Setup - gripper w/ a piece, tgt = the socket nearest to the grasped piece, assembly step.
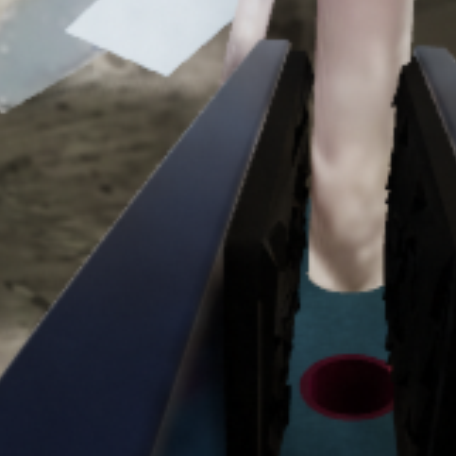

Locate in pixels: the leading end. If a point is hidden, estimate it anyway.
[350, 272]

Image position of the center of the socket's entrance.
[353, 386]

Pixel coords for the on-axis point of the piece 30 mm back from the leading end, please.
[364, 32]

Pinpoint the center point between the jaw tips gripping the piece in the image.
[346, 155]

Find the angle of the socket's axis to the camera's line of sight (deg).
49°

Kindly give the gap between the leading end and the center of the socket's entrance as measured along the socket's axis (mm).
13.9 mm

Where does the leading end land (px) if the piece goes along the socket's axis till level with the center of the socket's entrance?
[343, 359]

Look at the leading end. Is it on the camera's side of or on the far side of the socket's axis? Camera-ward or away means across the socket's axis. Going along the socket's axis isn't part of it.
far side

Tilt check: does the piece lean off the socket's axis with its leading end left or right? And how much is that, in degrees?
0°

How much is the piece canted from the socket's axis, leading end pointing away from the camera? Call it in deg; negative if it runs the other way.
-1

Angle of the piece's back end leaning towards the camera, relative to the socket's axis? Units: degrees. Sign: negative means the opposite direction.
-1

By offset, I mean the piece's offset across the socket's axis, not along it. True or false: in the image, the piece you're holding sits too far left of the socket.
True
